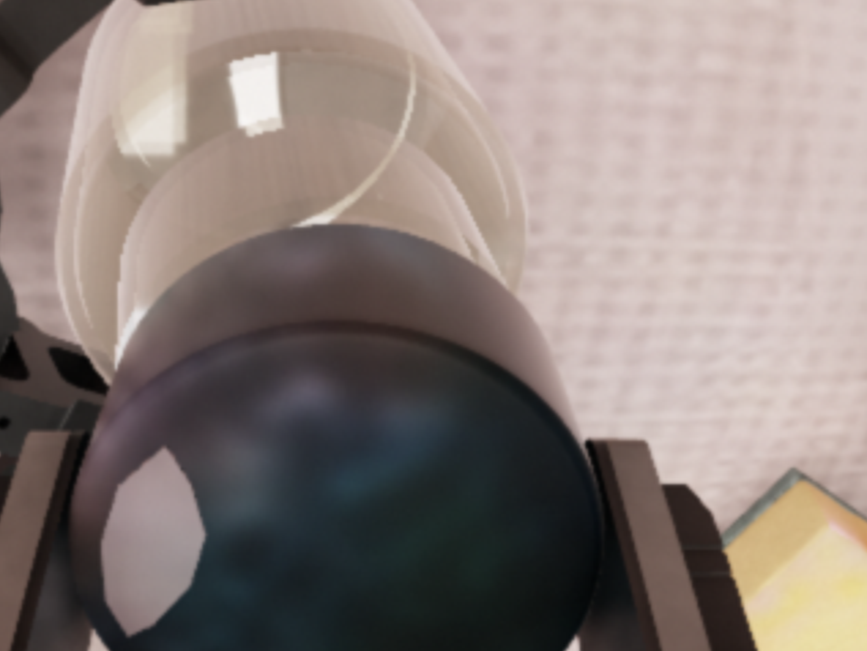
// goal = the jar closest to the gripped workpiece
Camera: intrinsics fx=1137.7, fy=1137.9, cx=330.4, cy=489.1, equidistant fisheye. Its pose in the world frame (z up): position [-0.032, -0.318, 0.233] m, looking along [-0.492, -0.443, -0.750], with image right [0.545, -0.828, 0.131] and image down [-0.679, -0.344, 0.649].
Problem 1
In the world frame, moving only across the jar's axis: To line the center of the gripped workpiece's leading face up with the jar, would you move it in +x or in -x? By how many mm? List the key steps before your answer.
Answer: Move right ≈ -0.2 mm, along [0.68, -0.73, 0.00]
Move away from the camera ≈ -3.2 mm, along [-0.73, -0.68, 0.00]
x: -0.2 × 0.68 + -3.2 × -0.73 = 2.2 mm
So: 2.2 mm +x

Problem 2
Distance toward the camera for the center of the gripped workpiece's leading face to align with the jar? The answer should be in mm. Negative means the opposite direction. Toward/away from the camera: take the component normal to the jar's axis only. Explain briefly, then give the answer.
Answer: Leading end at x=337, y=439, jar at x=323, y=383
Gap along the axis ≈ 8.3 mm
Pushed straight on, it lands at x=329, y=401
Its miss has a component of 18.8 px away from the camera
Scale that way ≈ 5.97 px/mm
Offset = 18.8 / 5.97 = 3.1 mm
So: 3.1

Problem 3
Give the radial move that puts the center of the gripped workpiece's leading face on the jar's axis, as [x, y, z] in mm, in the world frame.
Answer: [2.1, 2.3, 0.0]

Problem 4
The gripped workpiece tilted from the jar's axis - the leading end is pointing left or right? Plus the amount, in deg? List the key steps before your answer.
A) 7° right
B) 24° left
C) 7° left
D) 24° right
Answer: Leading end at x=337, y=439
20 mm back along its center line: x=336, y=530
If it were straight, that would be at x=360, y=545
The difference has a component of 20.4 px left
At about 8.65 px/mm, that's 20.4 / 8.65 = 2.4 mm
Its back end leans asin(2.4 / 20) = 7° that way, so its leading end points right
So: A

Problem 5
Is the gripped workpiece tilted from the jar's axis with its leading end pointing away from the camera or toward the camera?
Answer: away

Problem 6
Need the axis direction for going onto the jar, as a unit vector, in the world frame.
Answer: [0.00, 0.00, -1.00]

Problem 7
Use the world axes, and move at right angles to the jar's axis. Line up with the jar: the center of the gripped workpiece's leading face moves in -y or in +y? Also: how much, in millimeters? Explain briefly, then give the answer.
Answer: Move right ≈ -0.2 mm, along [0.68, -0.73, 0.00]
Move away from the camera ≈ -3.2 mm, along [-0.73, -0.68, 0.00]
y: -0.2 × -0.73 + -3.2 × -0.68 = 2.3 mm
So: 2.3 mm +y
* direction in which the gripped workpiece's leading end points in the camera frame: [0.01, -0.56, 0.83]
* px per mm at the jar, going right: 7.5
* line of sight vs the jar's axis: 36°
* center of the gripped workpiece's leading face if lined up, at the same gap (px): x=331, y=421
